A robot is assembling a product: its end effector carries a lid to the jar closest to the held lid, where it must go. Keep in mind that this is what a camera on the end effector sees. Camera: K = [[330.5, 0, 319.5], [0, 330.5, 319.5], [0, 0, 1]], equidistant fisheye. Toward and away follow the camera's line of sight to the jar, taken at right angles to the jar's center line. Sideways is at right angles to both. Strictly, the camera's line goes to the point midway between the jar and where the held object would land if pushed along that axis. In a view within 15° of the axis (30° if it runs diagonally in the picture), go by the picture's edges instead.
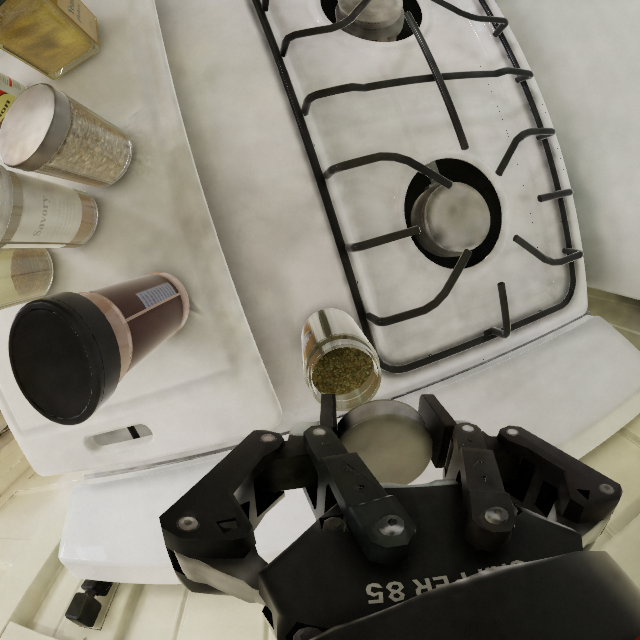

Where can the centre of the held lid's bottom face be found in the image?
(380, 440)
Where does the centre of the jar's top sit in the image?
(345, 379)
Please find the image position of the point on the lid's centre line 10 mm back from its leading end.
(382, 452)
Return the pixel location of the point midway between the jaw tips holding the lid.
(375, 410)
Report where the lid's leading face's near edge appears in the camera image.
(366, 401)
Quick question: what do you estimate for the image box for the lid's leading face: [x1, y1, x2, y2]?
[332, 398, 426, 475]
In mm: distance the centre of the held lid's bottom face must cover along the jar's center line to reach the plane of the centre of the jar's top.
34.3 mm
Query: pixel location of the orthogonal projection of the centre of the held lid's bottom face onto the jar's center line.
(355, 409)
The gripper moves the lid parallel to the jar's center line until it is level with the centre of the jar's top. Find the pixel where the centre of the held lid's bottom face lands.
(366, 406)
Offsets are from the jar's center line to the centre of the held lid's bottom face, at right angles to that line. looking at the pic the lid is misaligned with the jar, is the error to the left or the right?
to the right
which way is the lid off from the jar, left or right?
right
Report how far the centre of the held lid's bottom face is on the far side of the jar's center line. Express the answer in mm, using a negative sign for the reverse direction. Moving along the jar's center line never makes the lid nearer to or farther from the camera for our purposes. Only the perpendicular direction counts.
21.0
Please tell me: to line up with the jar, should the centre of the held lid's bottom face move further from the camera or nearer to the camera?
Nearer
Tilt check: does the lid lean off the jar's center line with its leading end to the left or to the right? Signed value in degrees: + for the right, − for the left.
5.4
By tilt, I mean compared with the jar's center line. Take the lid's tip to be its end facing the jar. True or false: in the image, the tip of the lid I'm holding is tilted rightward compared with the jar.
True
